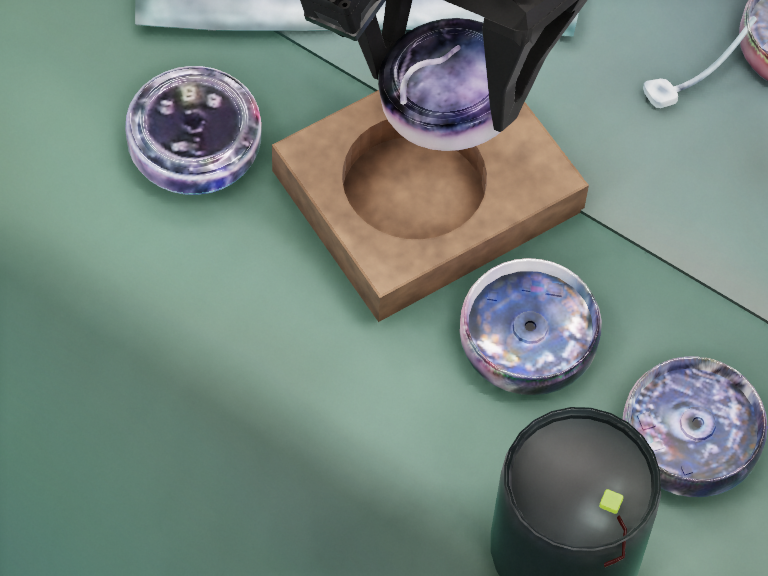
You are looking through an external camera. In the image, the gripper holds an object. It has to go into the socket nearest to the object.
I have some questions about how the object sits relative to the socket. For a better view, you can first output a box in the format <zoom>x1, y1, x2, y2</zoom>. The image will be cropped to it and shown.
<zoom>260, 0, 650, 390</zoom>
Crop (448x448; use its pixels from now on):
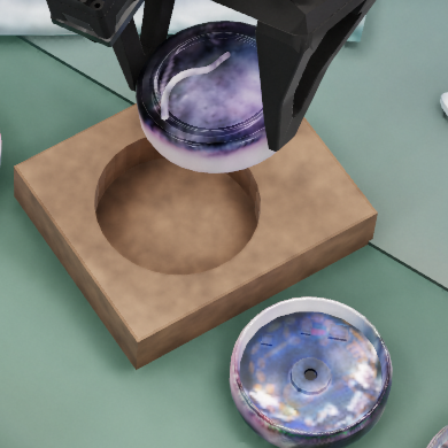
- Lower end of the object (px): (222, 109)
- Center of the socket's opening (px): (177, 202)
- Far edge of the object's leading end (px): (228, 47)
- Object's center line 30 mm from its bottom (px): (213, 61)
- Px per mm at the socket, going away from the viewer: 2.1
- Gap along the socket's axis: 55.9 mm
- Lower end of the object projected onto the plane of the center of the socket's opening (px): (214, 184)
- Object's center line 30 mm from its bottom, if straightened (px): (226, 66)
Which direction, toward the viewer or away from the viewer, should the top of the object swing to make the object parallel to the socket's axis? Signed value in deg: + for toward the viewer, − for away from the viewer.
4
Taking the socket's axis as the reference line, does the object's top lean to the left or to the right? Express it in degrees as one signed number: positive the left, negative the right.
10
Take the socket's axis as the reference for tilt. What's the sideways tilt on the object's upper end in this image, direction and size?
Left, 10°
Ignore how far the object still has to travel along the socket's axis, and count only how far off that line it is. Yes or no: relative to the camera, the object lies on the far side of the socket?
Yes
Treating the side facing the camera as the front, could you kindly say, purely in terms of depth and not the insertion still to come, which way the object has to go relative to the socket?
Toward the front
